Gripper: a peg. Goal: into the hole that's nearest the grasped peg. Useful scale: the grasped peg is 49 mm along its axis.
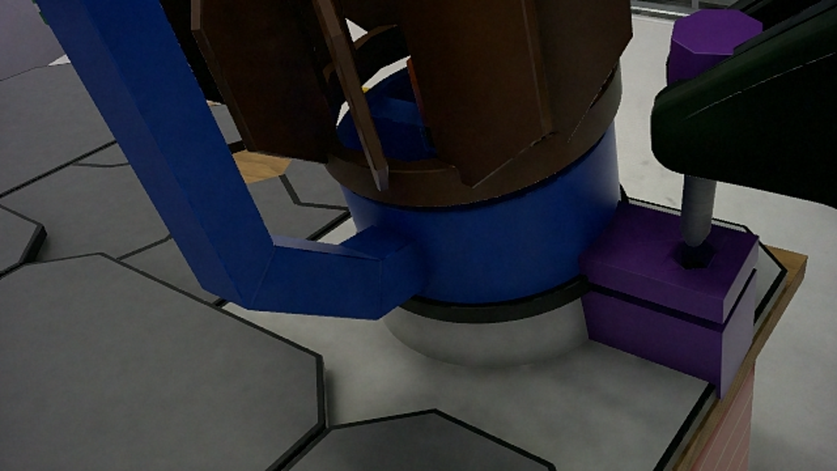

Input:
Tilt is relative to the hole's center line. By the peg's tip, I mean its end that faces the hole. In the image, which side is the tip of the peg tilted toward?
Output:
Left
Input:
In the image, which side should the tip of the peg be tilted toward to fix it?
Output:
Right
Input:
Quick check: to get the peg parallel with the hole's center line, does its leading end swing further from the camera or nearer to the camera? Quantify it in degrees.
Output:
Nearer, 1°
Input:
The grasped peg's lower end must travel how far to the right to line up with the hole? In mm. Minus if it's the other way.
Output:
0.0
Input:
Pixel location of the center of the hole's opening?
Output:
[693, 253]
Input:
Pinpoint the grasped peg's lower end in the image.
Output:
[693, 242]
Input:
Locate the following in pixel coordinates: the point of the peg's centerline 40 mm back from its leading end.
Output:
[711, 77]
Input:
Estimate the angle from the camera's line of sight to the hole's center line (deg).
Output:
45°
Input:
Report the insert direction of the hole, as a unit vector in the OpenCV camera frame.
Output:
[0.22, 0.73, 0.65]
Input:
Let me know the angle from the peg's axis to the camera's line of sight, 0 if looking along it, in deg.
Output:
45°
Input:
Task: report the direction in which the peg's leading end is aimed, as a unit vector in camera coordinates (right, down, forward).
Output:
[0.15, 0.71, 0.68]
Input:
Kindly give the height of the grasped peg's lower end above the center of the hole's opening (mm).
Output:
3.3 mm
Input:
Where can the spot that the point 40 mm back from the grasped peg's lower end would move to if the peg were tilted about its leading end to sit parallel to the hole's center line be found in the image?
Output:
[692, 75]
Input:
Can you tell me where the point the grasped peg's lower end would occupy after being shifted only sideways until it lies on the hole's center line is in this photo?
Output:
[693, 241]
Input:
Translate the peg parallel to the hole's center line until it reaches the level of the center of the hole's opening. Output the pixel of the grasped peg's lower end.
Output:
[693, 253]
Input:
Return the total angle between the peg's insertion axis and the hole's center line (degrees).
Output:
5°
